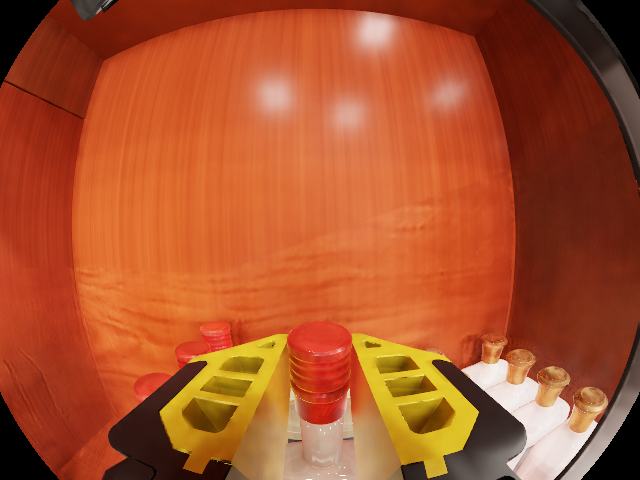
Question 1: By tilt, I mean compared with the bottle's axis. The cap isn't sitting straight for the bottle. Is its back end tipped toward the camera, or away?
Toward

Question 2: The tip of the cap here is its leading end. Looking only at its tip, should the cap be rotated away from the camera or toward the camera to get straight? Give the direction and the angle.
Toward the camera, 7°

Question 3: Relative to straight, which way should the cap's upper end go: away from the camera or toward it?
Its upper end should go away from the camera.
